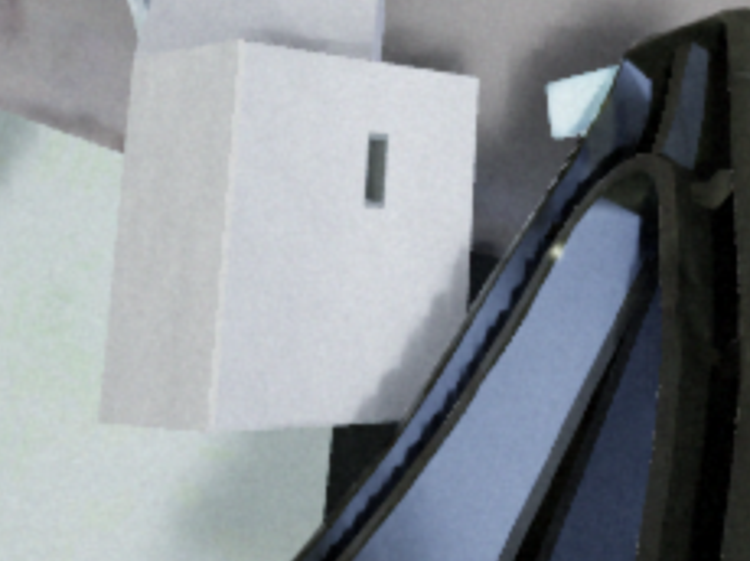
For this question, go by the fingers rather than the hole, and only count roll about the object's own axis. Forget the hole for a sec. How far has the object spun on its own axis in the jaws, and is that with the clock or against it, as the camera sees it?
24 degrees against the clock
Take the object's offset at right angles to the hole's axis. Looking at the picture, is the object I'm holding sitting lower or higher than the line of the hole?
higher
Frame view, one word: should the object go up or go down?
down
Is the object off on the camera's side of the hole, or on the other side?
the other side
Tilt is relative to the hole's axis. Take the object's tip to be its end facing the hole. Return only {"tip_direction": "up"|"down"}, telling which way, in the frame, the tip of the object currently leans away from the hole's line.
{"tip_direction": "down"}
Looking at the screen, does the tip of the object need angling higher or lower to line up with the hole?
Higher
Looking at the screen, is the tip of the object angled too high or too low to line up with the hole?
Too low
